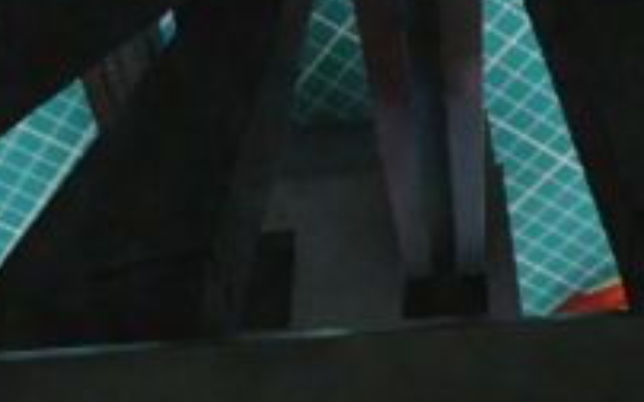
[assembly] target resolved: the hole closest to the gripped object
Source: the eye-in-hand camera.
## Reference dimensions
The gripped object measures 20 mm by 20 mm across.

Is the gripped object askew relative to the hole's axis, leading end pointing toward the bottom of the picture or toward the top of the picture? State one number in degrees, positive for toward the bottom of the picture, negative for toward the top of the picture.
10.2
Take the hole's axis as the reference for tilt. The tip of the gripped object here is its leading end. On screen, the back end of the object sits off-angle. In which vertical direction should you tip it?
Down
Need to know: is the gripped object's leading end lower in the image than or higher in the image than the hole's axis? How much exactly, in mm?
6.4 mm higher
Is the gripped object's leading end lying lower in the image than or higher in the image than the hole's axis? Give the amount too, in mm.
6.4 mm higher
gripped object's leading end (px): [441, 233]
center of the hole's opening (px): [442, 265]
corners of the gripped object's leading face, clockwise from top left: [401, 198], [474, 192], [485, 272], [405, 279]
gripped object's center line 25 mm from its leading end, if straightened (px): [437, 207]
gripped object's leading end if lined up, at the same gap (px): [441, 261]
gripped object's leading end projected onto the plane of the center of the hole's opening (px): [442, 237]
